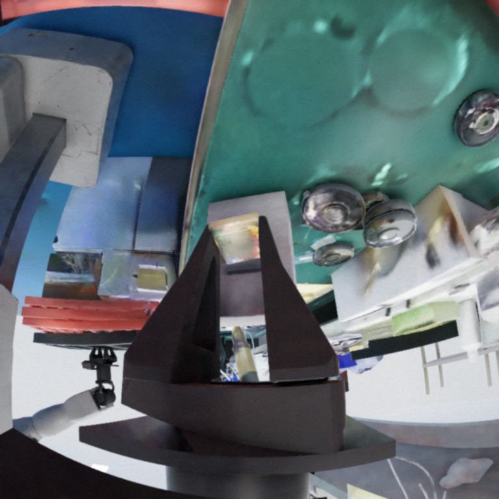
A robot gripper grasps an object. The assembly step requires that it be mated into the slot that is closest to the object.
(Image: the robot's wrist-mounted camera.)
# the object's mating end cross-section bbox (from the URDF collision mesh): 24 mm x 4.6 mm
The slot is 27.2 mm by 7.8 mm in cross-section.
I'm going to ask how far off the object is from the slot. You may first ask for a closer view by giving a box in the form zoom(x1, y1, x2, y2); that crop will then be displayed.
zoom(210, 190, 320, 300)
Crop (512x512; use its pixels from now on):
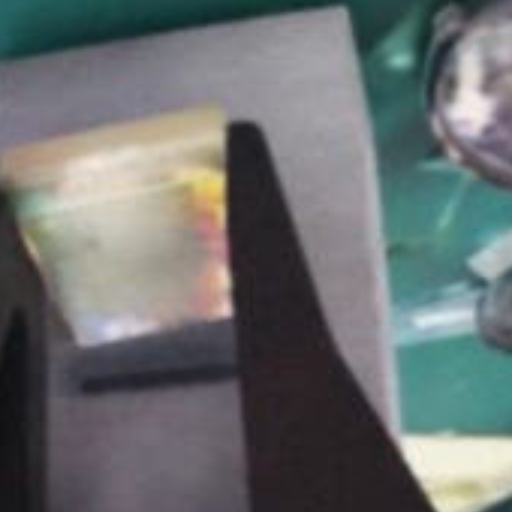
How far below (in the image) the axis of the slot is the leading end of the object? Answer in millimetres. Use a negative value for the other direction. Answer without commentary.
-2.7
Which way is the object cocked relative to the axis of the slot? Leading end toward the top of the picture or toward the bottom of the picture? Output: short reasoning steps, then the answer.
Leading end at [172, 316]
30 mm back along its center line: [113, 161]
If it were straight, that would be at [97, 198]
The difference has a component of 37.2 px toward the top of the picture
At about 8.51 px/mm, that's 37.2 / 8.51 = 4.4 mm
Its tail end leans asin(4.4 / 30) = 8° that way, so its leading end points toward the bottom of the picture
Final answer: down
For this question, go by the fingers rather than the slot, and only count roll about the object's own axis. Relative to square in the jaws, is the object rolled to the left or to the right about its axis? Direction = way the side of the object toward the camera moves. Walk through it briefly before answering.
Across its leading end, its midline runs from [77, 335] to [268, 296]
Square in the fingers, that would run from [77, 326] to [269, 305]
So it's rolled about 7° to the right
Final answer: right
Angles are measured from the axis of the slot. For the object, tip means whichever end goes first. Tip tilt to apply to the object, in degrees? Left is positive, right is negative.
-3°
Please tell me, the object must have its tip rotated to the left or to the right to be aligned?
To the right.
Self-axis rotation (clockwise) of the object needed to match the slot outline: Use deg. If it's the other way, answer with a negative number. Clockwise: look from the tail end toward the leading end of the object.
7
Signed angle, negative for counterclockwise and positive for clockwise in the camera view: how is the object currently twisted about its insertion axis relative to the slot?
-7°
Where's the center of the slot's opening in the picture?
[147, 360]
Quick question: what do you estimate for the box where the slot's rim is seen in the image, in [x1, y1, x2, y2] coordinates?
[45, 319, 253, 398]
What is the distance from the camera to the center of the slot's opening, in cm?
15.3 cm
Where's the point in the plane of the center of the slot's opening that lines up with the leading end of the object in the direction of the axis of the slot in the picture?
[185, 336]
